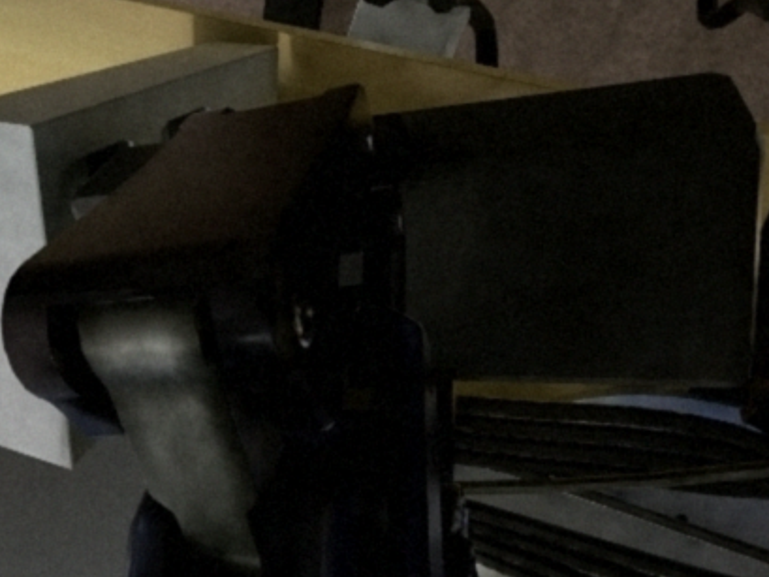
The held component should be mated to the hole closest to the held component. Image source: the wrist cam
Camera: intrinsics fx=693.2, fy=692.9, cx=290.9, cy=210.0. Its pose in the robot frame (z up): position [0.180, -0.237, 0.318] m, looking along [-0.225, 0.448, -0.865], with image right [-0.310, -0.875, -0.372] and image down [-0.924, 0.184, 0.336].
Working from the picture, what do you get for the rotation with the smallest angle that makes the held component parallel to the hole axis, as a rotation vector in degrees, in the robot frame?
[-1, 0, -13]
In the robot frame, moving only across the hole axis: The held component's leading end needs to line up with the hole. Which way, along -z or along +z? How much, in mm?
4.4 mm -z
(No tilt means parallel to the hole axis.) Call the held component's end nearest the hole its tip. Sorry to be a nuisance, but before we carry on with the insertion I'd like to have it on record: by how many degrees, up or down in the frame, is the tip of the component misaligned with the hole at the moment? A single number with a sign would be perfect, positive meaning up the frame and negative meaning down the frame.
-12°
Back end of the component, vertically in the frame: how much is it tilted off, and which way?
12°, up
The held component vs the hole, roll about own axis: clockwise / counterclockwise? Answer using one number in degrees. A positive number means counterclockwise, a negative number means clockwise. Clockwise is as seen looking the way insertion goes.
12
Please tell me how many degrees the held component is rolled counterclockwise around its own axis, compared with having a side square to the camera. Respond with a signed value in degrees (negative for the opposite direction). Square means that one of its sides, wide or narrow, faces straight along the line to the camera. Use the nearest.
33
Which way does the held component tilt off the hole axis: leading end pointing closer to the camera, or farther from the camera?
farther
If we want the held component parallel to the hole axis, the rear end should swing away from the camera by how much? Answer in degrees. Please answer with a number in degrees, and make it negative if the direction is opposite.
5
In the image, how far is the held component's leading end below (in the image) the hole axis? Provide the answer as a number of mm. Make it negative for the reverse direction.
0.6
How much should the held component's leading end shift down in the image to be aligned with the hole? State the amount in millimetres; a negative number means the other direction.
-0.6
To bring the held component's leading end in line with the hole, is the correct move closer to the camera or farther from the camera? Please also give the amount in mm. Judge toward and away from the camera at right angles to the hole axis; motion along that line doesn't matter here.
4.7 mm farther
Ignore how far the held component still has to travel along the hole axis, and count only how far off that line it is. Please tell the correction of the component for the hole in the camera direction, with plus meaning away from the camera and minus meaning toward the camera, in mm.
+4.7 mm
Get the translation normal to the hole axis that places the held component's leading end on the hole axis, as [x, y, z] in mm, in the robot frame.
[-1.8, 0.7, -4.4]
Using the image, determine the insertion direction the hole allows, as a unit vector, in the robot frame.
[0.35, 0.94, 0.00]
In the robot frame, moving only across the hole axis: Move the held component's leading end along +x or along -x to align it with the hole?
-x
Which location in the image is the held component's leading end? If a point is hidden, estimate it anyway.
(132, 260)
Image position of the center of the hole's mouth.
(107, 254)
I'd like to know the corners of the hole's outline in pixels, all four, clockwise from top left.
(56, 167), (134, 135), (147, 320), (80, 377)
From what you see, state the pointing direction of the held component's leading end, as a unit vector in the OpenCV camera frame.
[-0.92, 0.07, 0.40]
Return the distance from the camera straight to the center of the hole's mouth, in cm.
22.9 cm
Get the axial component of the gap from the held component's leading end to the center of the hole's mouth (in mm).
12.3
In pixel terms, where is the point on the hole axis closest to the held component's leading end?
(140, 260)
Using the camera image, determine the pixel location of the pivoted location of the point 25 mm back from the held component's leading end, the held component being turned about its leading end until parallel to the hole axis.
(204, 275)
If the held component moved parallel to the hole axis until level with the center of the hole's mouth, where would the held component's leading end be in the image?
(98, 254)
